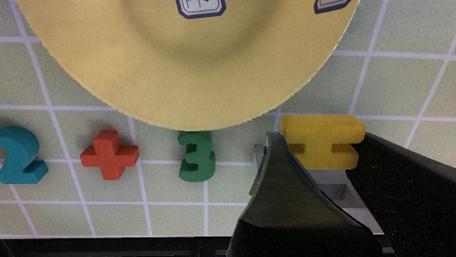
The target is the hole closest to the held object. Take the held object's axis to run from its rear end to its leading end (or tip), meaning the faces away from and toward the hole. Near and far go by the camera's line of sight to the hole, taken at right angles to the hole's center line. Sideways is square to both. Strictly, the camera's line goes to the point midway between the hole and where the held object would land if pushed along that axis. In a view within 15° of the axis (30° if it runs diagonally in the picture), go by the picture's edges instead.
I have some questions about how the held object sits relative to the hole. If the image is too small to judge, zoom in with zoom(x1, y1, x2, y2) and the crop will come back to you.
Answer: zoom(200, 87, 370, 257)
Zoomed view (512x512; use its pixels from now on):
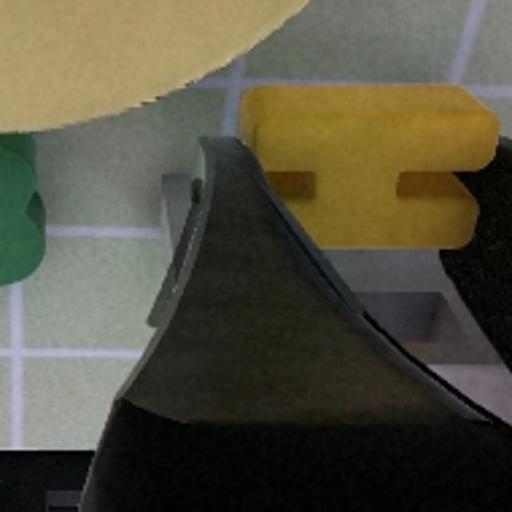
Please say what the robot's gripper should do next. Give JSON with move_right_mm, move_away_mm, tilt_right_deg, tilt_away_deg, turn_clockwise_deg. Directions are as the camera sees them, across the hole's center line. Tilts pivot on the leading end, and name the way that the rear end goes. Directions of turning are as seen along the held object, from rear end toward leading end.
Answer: {"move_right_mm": 3.5, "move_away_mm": 2.6, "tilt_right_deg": 1, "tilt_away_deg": -3, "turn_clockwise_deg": 0}
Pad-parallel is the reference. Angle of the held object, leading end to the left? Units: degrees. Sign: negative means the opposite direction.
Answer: -1
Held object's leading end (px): x=343, y=230
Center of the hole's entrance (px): x=350, y=315
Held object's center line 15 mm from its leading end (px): x=358, y=145
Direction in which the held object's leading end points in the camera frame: [0.01, 0.90, 0.43]
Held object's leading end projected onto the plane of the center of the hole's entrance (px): x=326, y=320
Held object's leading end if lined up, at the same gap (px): x=369, y=226
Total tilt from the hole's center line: 3°
